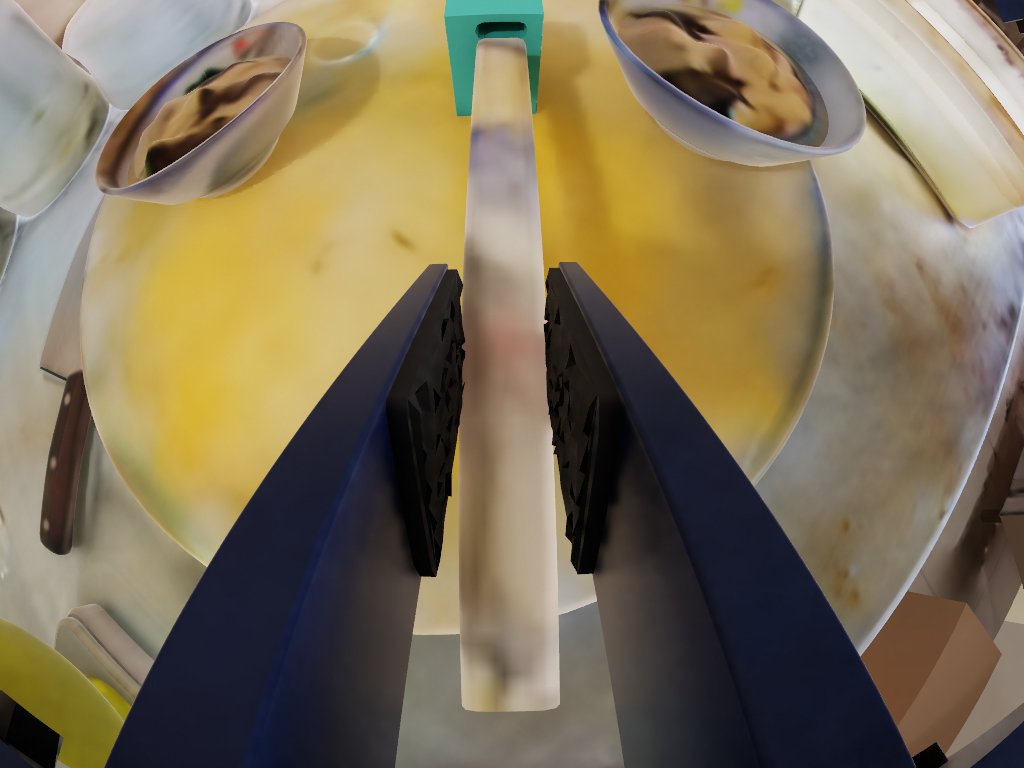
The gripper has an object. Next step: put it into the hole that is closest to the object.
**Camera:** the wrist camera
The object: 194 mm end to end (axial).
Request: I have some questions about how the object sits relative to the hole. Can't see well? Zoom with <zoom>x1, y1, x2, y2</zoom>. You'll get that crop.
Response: <zoom>400, 0, 640, 240</zoom>
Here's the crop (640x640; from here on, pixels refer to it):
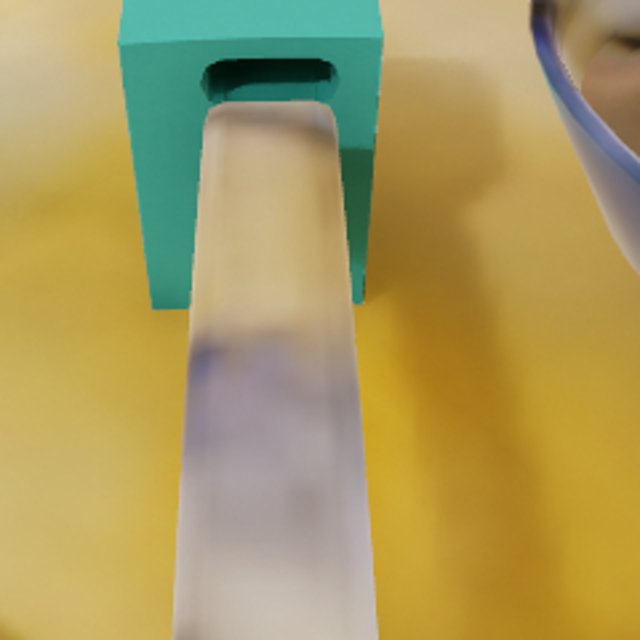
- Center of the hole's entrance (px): (270, 81)
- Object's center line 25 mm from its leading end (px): (270, 209)
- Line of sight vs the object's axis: 28°
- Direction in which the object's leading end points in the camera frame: [-0.02, -0.94, 0.34]
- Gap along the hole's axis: 14.6 mm
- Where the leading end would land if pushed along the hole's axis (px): (268, 67)

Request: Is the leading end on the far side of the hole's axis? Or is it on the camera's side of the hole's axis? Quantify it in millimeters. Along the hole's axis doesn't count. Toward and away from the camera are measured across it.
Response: 2.8 mm to the camera's side

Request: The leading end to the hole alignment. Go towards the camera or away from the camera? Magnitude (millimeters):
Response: 2.8 mm away

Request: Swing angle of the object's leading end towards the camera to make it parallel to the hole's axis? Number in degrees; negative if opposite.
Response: 8

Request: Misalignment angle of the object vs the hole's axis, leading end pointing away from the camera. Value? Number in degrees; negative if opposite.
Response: 8

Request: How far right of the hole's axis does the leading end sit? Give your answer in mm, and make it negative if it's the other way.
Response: -0.2
